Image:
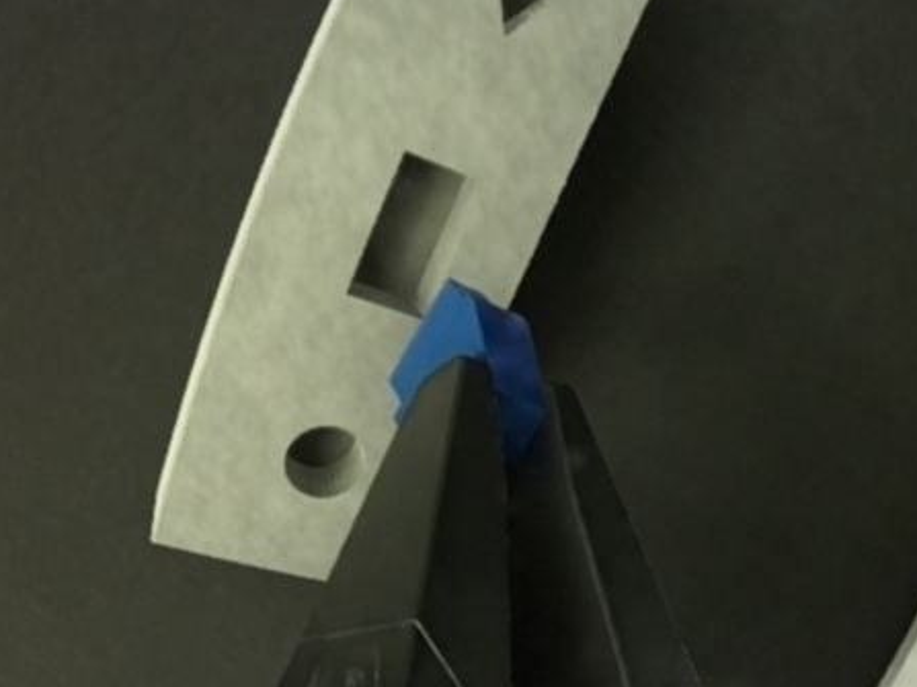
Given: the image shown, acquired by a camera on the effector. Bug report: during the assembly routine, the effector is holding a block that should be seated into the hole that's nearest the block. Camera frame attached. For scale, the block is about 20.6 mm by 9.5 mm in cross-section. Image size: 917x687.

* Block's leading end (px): x=435, y=337
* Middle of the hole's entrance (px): x=415, y=238
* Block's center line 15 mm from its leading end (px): x=471, y=387
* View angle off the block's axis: 33°
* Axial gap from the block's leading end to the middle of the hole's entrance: 23.4 mm
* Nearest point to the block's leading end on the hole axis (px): x=449, y=275
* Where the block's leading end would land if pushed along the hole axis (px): x=404, y=291
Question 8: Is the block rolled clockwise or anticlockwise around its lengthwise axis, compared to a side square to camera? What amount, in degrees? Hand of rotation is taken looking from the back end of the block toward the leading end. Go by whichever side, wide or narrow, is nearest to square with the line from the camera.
28° anticlockwise
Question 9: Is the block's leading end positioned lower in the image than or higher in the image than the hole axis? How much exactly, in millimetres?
9.3 mm lower
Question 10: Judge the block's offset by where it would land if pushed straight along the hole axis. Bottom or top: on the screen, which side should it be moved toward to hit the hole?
top
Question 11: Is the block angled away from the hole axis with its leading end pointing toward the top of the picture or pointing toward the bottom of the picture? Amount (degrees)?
7° up
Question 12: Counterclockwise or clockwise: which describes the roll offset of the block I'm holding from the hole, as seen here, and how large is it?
Clockwise, 6°.
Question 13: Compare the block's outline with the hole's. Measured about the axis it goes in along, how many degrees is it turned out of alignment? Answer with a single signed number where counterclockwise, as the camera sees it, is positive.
-6 degrees
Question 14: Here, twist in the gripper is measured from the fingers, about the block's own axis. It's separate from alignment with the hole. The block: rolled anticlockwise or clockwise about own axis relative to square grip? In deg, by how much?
5° clockwise
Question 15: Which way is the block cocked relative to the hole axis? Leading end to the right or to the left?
Left
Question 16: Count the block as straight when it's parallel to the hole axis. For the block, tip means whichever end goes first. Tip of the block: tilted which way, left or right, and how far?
5° to the left
